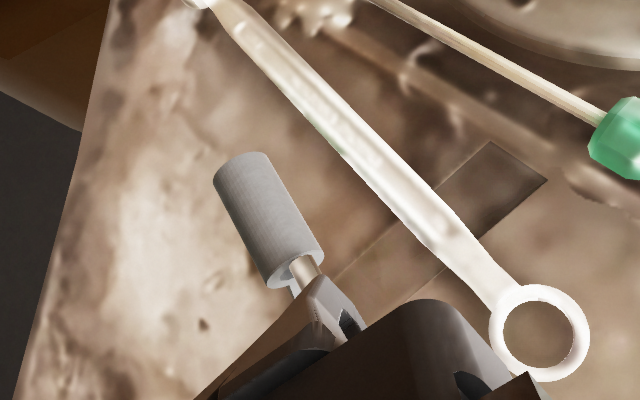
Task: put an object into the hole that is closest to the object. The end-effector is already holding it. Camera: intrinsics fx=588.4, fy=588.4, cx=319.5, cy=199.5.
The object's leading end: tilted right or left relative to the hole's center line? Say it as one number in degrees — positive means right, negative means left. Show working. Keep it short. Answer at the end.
Leading end at (300, 262)
10 mm back along its center line: (315, 290)
If it were straight, that would be at (316, 290)
The difference has a component of 0.7 px left
At about 3.46 px/mm, that's 0.7 / 3.46 = 0.2 mm
Its back end leans asin(0.2 / 10) = 1° that way, so its leading end points right
=> +1
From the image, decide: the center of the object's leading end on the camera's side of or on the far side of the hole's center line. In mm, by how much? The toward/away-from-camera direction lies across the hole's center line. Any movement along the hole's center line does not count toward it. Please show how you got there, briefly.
Leading end at (300, 262), hole at (295, 270)
Gap along the axis ≈ 2.8 mm
Pushed straight in, it lands at (296, 254)
Its miss has a component of 13.8 px towards the camera
Scale that way ≈ 1.09 px/mm
Offset = 13.8 / 1.09 = 12.7 mm
=> 12.7 mm to the camera's side
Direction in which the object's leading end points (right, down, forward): [-0.45, -0.76, 0.46]
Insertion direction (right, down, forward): [-0.48, -0.78, 0.40]
